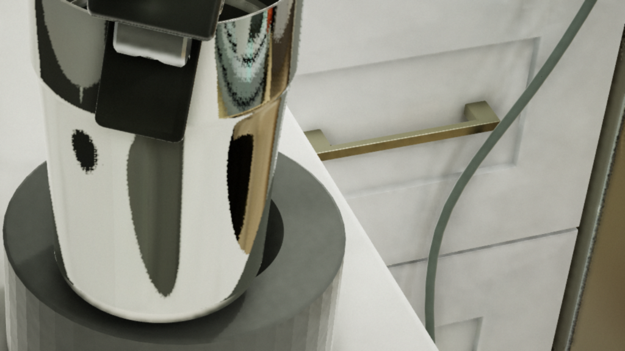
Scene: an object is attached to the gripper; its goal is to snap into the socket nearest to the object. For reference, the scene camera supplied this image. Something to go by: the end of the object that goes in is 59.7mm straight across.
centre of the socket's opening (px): [176, 225]
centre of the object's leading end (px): [158, 263]
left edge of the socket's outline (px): [66, 221]
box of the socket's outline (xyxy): [66, 160, 283, 297]
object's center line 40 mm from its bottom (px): [162, 144]
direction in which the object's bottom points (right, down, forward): [-0.07, 0.80, 0.59]
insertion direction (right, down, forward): [-0.08, 0.79, 0.61]
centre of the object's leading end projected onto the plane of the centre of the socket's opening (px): [158, 270]
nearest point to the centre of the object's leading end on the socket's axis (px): [176, 218]
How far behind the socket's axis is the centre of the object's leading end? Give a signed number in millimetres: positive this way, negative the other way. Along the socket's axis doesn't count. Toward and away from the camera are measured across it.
-19.9
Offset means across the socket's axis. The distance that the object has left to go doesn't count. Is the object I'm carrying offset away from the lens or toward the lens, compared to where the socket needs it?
It's offset toward the lens.
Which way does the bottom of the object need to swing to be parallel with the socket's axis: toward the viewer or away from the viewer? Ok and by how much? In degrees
away, 1°
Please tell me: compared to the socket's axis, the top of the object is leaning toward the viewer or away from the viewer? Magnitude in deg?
away, 1°
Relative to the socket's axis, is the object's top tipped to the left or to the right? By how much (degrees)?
0°
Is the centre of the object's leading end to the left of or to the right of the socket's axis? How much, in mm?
left, 4.3 mm
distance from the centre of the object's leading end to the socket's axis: 20.4 mm
